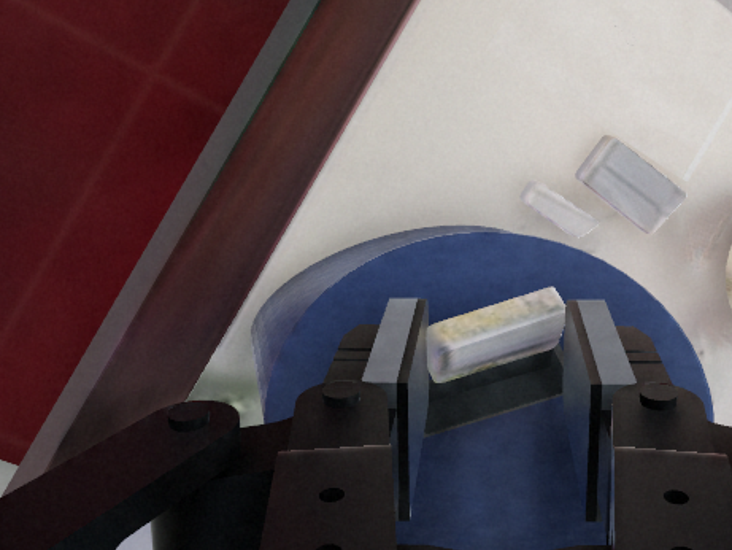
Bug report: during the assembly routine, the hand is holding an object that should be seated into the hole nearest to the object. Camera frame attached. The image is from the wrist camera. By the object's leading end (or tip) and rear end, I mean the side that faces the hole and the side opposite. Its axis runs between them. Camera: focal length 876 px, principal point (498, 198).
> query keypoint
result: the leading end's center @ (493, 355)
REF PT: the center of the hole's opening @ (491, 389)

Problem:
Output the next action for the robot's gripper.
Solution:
Twist the object 3.1° clockwise, as seen from its rear end. Then slide it straight in.
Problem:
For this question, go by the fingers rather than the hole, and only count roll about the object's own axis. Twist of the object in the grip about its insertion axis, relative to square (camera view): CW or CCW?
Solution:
CCW
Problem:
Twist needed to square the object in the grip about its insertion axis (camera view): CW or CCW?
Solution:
CW
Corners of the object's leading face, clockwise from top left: (426, 363), (545, 324), (559, 348), (437, 389)
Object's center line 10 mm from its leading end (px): (495, 322)
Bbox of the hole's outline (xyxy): [407, 347, 574, 435]
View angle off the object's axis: 36.3°
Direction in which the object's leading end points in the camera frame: [-0.04, 0.72, 0.69]
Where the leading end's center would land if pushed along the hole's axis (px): (491, 388)
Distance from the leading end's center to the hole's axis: 0.1 mm
